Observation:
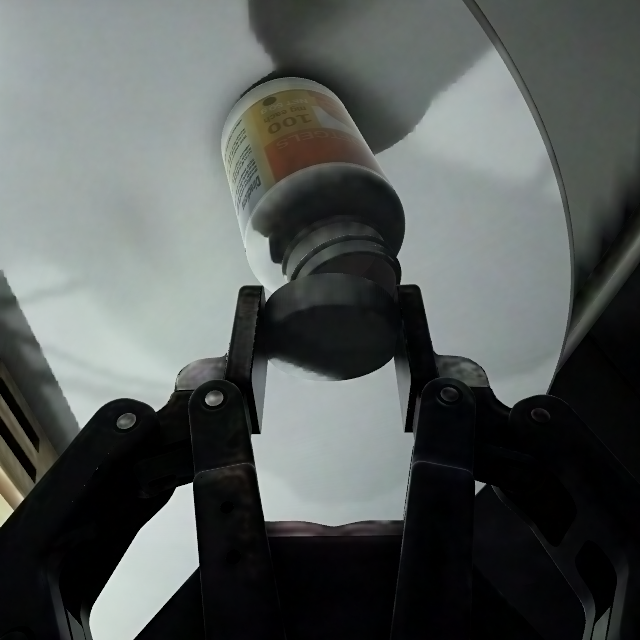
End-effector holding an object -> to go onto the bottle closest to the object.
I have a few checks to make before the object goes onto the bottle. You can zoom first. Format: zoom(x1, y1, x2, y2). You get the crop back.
zoom(160, 140, 440, 420)
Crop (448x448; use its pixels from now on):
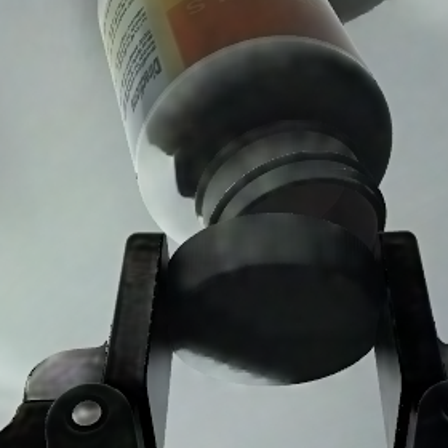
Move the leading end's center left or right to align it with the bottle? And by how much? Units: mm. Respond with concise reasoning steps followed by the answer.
Leading end at (271, 283), bottle at (302, 246)
Gap along the axis ≈ 9.8 mm
Pushed straight on, it lands at (258, 247)
Its miss has a component of 41.5 px left
Scale that way ≈ 5.07 px/mm
Offset = 41.5 / 5.07 = 8.2 mm
Answer: Right, 8.2 mm
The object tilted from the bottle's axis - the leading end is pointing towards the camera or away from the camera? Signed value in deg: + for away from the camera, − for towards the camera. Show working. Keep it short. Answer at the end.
Leading end at (271, 283)
10 mm back along its center line: (273, 327)
If it were straight, that would be at (285, 321)
The difference has a component of 1.8 px away from the camera
At about 3.47 px/mm, that's 1.8 / 3.47 = 0.5 mm
Its tail end leans asin(0.5 / 10) = 3° that way, so its leading end points towards the camera
Answer: -3
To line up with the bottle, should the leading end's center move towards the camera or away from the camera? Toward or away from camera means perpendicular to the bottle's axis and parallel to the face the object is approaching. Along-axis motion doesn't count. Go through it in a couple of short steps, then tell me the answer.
Leading end at (271, 283), bottle at (302, 246)
Gap along the axis ≈ 9.8 mm
Pushed straight on, it lands at (258, 247)
Its miss has a component of 14.4 px towards the camera
Scale that way ≈ 3.49 px/mm
Offset = 14.4 / 3.49 = 4.1 mm
Answer: Away
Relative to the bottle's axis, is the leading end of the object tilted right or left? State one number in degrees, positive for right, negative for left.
14
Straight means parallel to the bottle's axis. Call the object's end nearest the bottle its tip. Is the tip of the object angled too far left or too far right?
Too far right
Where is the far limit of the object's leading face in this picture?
(296, 339)
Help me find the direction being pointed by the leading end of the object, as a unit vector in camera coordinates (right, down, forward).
[-0.02, -0.80, 0.60]
